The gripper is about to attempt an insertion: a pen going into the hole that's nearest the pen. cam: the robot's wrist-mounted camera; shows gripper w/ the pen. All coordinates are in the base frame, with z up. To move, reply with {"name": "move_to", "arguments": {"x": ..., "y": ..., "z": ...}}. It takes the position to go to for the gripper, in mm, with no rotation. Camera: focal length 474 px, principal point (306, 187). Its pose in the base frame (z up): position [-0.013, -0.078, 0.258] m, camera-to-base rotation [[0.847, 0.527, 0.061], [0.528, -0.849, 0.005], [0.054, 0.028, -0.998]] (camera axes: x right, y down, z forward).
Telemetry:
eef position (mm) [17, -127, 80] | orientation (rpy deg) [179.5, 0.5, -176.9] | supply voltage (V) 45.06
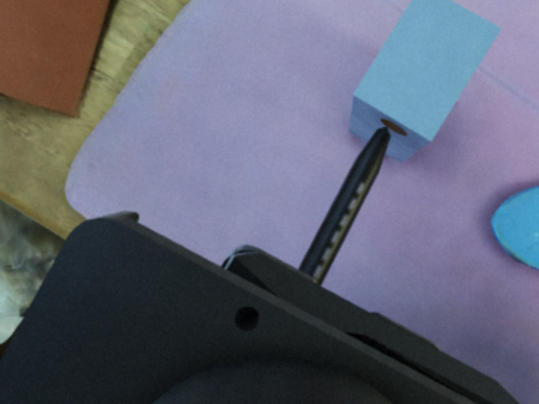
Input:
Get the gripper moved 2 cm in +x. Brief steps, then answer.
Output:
Now at [17, -127, 80]
Move by [20, 0, 0]
x: 17 + 20 = 37
y: -127 + 0 = -127
z: 80 + 0 = 80
So: {"name": "move_to", "arguments": {"x": 37, "y": -127, "z": 80}}
